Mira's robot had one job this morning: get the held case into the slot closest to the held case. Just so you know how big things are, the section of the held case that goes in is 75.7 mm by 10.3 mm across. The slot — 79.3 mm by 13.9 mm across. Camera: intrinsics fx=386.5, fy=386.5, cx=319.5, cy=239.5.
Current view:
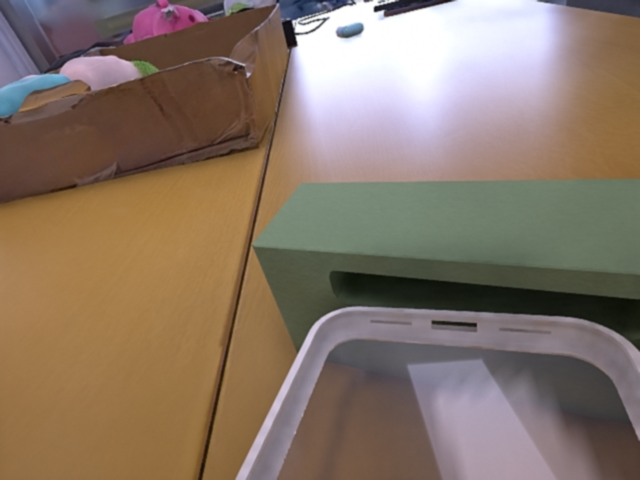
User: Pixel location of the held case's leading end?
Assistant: (453, 321)

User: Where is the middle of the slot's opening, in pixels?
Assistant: (466, 301)

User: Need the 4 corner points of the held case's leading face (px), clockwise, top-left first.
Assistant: (343, 302), (588, 313), (583, 342), (347, 326)

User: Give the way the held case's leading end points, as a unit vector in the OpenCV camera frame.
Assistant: [0.30, -0.47, 0.83]

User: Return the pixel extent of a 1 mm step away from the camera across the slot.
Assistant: 2.6

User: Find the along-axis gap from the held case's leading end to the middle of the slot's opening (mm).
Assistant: 3.8

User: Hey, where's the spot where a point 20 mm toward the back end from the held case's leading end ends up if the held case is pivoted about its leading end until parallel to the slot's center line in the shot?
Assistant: (442, 385)

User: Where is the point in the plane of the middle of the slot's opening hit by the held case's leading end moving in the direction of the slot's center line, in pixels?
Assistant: (455, 310)

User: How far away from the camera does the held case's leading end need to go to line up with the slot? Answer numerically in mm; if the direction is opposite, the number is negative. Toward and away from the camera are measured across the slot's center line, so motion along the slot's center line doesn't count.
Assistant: -4.3

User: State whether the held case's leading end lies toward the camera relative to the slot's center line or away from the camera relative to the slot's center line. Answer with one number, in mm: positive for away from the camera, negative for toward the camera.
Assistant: 4.3

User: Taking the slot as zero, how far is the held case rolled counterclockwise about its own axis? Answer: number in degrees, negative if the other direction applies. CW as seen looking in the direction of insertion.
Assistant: 0

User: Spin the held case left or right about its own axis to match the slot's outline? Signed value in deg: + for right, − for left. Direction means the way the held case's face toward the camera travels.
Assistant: 0

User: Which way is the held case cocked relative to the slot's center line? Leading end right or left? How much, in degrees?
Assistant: 5° left

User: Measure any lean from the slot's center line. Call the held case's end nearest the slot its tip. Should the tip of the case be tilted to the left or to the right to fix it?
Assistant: The tip should be tilted to the right.

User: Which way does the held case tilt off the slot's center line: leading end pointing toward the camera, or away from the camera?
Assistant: away

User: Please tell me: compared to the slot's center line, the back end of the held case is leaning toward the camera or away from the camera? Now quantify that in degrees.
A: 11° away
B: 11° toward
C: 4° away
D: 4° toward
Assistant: B

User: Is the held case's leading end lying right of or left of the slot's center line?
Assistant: left

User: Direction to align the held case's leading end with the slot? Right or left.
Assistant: right

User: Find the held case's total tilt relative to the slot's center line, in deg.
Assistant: 12

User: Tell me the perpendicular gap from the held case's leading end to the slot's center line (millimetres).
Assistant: 5.0
